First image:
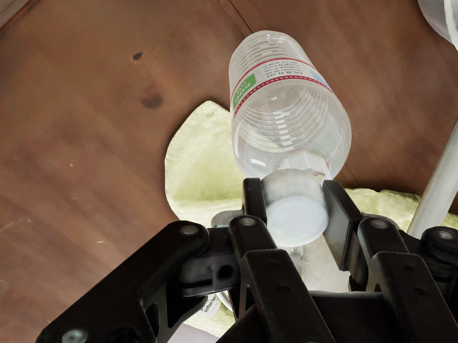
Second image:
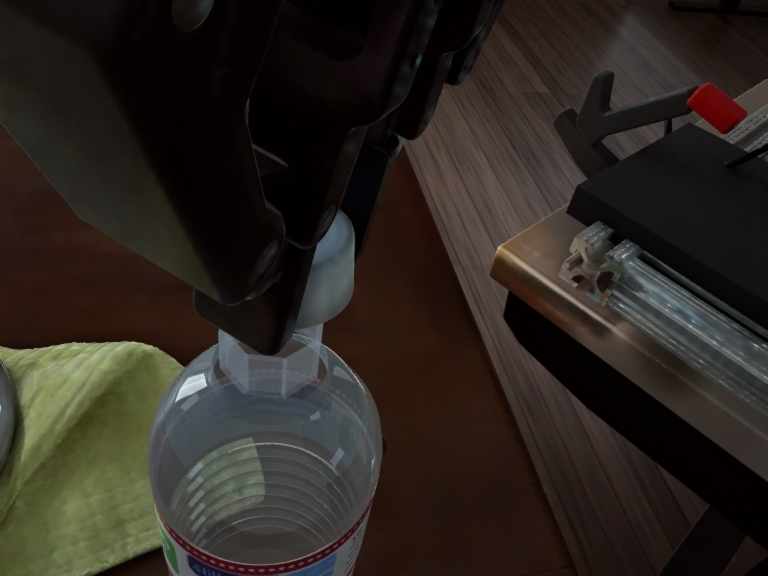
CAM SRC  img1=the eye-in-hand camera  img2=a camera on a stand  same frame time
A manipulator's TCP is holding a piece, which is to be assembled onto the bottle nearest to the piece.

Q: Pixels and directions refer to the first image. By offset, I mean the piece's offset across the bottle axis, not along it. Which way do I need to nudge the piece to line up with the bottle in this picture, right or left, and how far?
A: Right, 9.0 mm

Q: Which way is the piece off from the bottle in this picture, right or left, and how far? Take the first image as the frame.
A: Left, 9.0 mm

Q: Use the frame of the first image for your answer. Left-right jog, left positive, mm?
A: -9.0 mm

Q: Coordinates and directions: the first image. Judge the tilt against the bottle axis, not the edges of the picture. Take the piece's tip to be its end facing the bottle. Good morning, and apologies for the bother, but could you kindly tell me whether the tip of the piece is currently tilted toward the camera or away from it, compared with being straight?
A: Toward

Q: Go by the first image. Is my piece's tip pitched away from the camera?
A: No.

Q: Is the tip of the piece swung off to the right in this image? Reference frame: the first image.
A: Yes.

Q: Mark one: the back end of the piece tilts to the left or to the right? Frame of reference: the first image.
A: left
